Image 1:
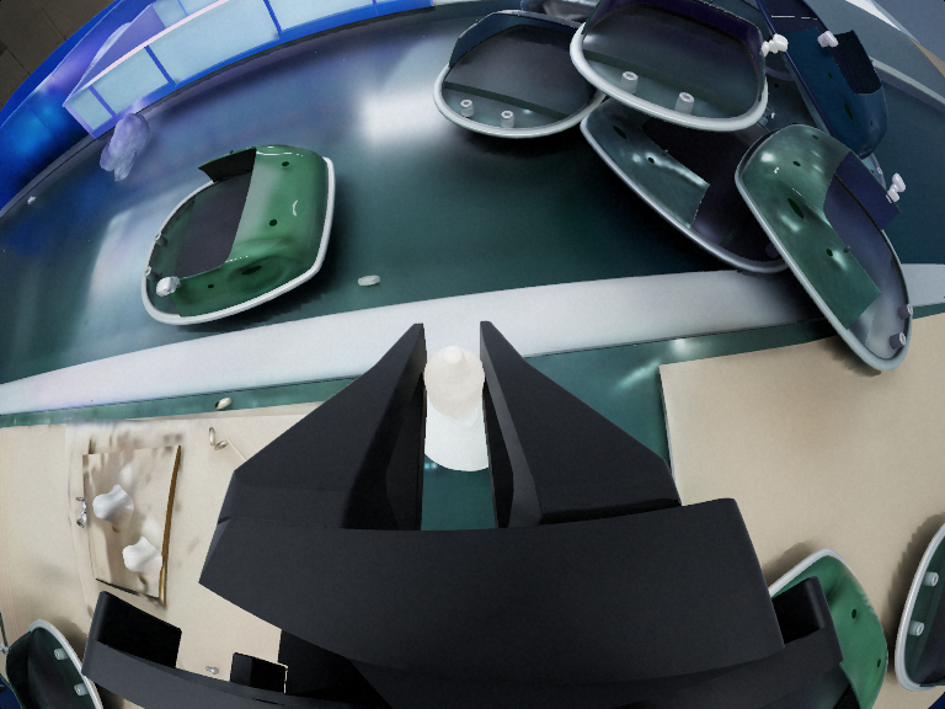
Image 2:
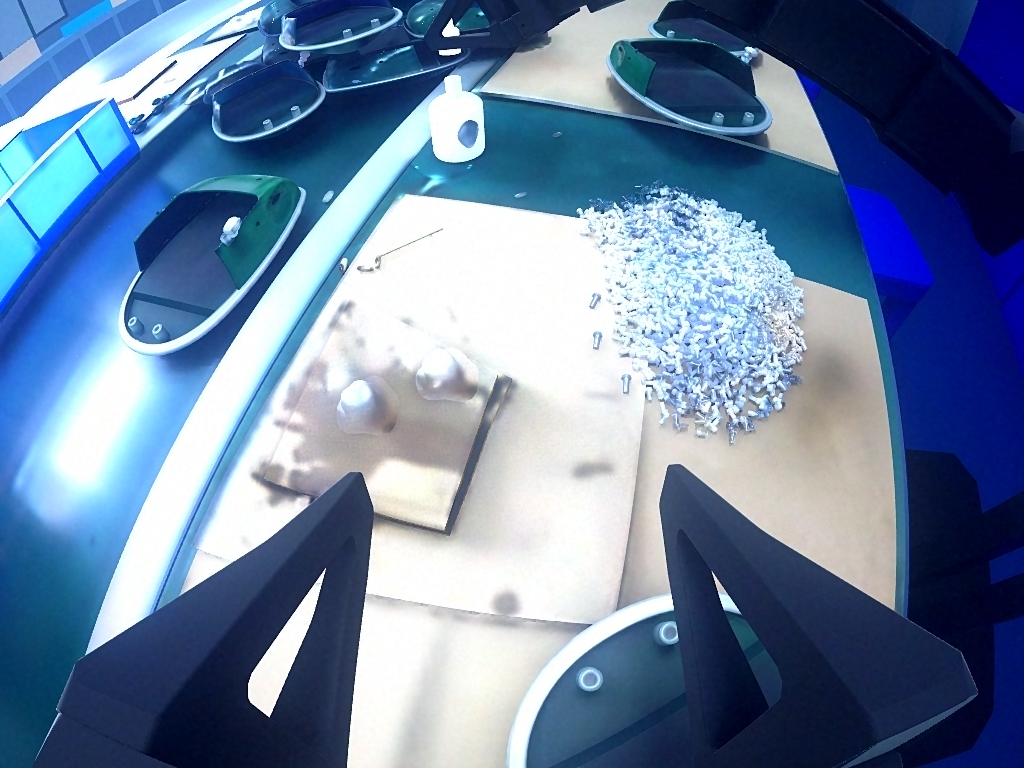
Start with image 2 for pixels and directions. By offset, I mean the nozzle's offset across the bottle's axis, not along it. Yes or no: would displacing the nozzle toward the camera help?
Yes
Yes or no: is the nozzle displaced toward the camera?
No
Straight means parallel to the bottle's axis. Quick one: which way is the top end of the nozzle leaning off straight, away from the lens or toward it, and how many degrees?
Away from the lens, 5°
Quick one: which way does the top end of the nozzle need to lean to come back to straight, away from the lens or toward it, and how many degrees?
Toward the lens, 5°
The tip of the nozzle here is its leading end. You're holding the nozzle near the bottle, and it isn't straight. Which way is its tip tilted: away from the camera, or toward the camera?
toward
